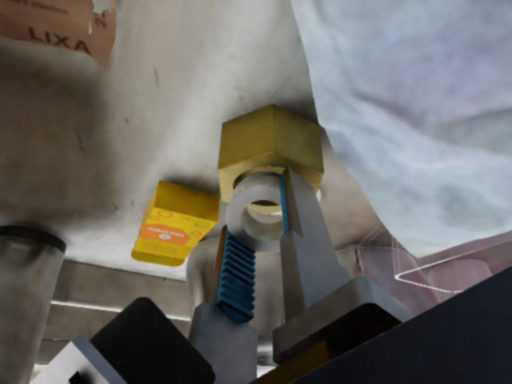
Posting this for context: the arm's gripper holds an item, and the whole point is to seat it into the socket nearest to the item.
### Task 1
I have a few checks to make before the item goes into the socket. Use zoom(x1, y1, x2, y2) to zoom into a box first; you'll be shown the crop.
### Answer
zoom(200, 140, 330, 270)
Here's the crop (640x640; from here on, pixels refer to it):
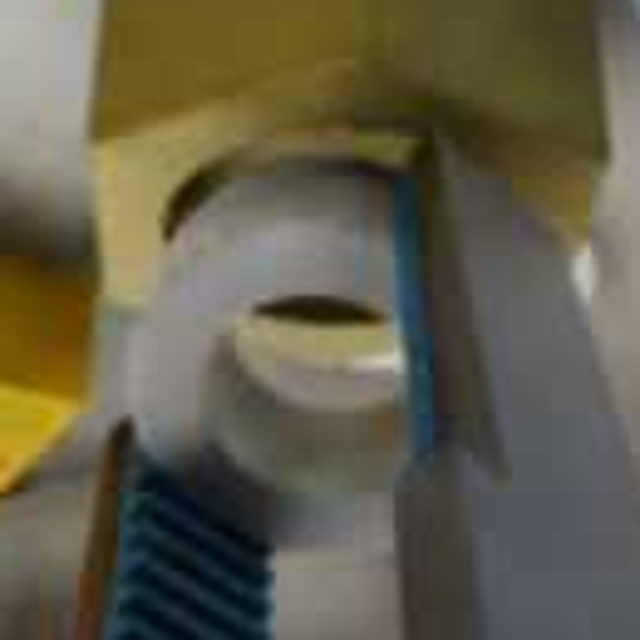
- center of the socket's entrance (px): (340, 237)
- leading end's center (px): (334, 318)
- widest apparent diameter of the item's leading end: 359 px
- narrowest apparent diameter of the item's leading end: 311 px
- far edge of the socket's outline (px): (340, 325)
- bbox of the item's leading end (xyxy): [159, 153, 515, 467]
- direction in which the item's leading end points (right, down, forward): [0.13, -0.45, 0.88]
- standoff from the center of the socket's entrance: 10 mm
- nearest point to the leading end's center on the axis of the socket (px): (340, 317)
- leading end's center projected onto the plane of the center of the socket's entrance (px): (334, 238)
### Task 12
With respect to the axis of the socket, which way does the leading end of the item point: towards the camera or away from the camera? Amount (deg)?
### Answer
31° away
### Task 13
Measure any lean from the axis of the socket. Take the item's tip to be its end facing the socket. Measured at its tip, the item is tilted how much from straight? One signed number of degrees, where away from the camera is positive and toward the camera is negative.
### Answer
+31°
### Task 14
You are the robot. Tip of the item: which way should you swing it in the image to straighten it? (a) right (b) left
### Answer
b
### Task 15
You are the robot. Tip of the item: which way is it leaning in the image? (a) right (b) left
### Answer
a
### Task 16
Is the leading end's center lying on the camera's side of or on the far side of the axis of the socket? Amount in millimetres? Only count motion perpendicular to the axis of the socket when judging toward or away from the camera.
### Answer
0 mm
